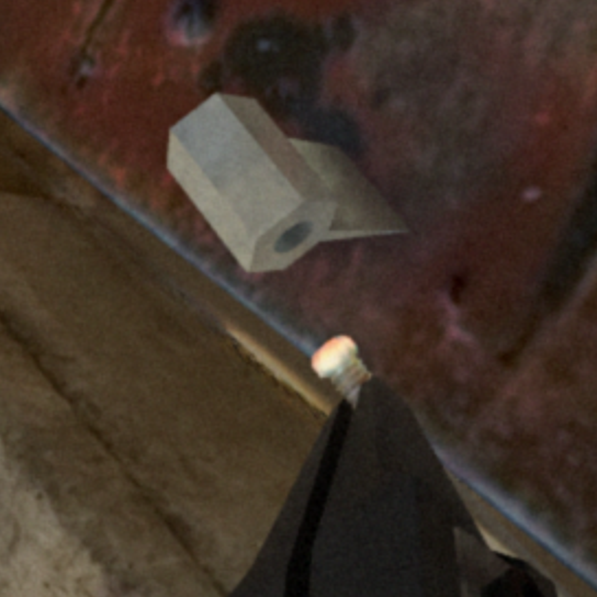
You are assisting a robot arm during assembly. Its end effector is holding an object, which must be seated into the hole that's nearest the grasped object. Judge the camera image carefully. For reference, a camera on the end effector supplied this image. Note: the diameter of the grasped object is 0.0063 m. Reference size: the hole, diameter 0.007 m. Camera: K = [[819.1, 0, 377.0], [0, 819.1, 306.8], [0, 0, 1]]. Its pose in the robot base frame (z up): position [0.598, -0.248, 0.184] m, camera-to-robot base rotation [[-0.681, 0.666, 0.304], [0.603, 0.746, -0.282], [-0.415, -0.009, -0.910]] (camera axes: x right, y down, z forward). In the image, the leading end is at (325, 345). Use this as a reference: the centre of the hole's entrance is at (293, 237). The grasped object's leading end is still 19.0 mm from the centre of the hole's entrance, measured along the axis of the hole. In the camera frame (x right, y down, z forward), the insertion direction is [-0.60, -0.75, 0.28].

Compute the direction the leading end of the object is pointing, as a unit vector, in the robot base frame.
[-0.04, -0.99, 0.11]

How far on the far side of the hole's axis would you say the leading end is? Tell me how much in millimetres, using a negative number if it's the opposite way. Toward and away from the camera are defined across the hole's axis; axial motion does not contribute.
-8.3

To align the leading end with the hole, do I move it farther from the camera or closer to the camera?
Farther

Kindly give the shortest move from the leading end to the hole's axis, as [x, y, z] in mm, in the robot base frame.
[-2.4, 0.0, -9.8]

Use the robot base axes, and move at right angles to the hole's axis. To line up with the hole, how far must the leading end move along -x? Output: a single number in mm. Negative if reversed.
2.4

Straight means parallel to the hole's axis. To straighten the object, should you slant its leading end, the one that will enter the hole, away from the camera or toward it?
away

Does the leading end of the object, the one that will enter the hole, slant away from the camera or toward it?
toward

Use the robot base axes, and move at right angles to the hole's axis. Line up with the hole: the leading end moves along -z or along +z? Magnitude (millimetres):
-z, 9.8 mm

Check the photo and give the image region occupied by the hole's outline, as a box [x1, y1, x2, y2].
[274, 220, 312, 253]

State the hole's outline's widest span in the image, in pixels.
47 px

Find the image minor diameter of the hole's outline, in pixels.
19 px

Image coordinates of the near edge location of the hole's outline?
(287, 229)

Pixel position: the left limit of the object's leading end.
(307, 360)

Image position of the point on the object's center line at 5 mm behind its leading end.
(348, 374)

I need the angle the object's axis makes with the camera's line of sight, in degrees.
80°

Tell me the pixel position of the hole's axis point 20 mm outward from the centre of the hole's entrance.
(373, 337)

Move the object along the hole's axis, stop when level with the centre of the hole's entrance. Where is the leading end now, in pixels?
(246, 243)

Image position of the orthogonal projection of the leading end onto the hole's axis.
(369, 332)

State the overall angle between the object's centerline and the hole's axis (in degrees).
7°
